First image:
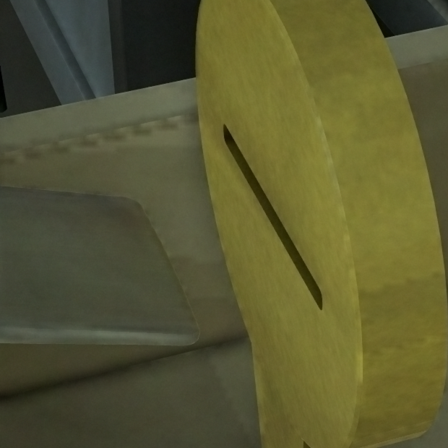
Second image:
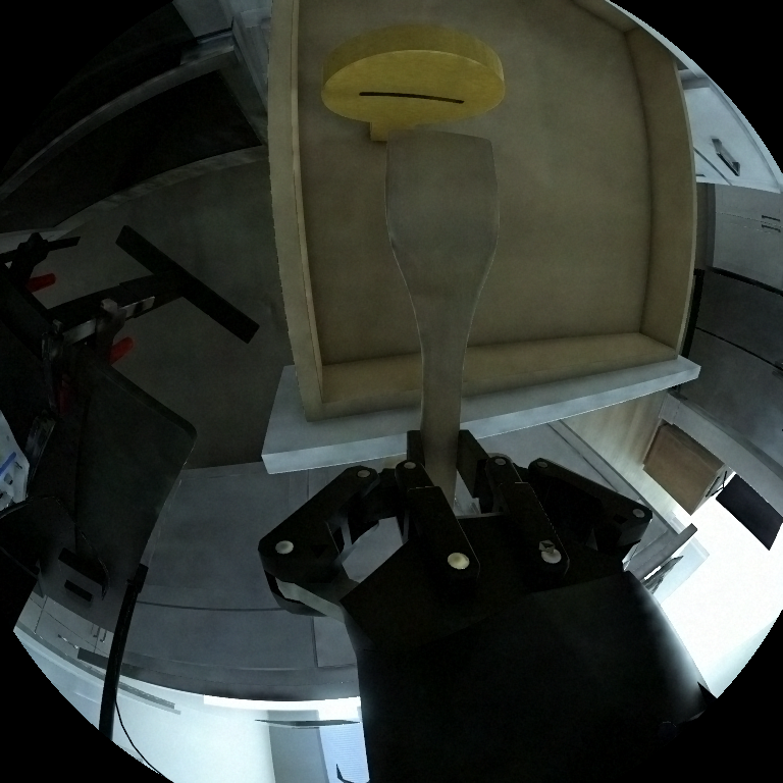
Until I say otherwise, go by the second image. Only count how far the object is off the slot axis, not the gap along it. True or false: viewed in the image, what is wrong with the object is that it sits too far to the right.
True
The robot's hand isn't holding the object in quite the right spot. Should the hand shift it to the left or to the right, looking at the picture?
It should shift it to the left.
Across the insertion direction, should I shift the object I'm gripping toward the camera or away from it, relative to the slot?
I should shift it toward the camera.
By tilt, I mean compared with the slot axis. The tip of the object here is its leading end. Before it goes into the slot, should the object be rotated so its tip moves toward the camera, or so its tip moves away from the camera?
It should be rotated so its tip moves toward the camera.
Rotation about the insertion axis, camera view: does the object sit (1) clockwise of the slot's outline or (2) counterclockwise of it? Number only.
2
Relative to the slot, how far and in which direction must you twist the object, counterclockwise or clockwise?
Twist it 9.6° clockwise.
